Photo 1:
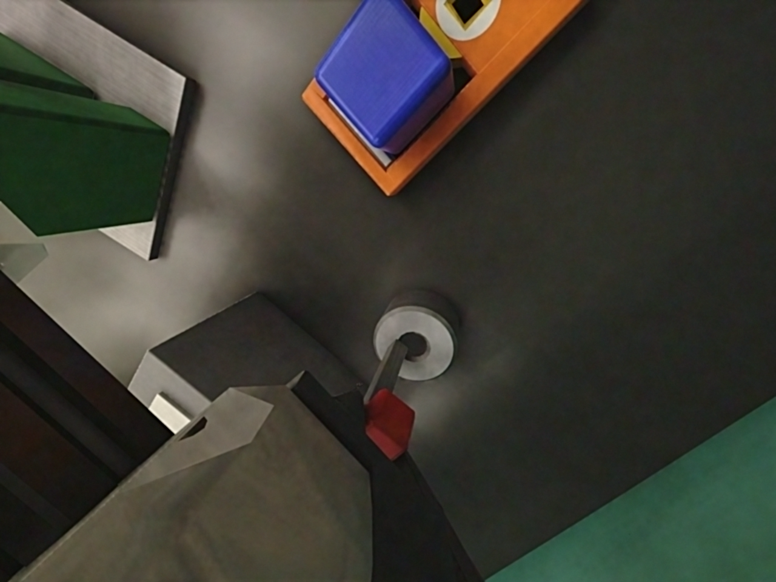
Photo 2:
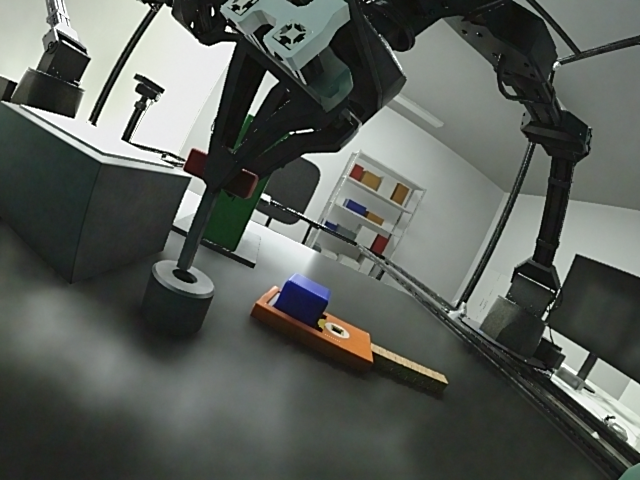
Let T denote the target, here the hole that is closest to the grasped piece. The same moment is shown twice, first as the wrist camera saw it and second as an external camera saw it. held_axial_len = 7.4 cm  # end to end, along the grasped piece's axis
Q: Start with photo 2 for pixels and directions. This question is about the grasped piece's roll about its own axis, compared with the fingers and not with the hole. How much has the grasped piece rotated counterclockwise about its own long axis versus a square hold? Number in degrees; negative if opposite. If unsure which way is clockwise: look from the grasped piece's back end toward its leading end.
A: 12
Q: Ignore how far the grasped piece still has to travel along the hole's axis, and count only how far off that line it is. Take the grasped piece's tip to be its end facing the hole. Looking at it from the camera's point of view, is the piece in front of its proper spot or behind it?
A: behind
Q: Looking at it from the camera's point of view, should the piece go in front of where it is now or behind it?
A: front
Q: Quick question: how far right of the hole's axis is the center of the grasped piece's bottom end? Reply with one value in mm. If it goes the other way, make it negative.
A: -3.1
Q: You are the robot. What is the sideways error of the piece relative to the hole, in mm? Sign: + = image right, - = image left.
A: -3.1 mm
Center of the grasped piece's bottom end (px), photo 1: (397, 347)
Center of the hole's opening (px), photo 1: (413, 347)
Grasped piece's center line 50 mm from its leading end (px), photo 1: (369, 416)
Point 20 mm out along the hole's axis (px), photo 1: (406, 368)
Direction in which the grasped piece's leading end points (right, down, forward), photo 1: [0.24, -0.35, 0.91]
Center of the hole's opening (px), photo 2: (184, 276)
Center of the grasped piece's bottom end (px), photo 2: (183, 267)
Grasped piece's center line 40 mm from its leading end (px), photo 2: (203, 211)
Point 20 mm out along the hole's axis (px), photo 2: (195, 248)
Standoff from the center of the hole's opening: 1.7 mm
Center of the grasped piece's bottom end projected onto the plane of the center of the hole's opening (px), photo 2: (182, 270)
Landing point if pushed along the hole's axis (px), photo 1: (398, 345)
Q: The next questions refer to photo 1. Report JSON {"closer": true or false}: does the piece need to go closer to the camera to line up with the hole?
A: {"closer": true}
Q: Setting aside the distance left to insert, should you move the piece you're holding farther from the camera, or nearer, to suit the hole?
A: Nearer
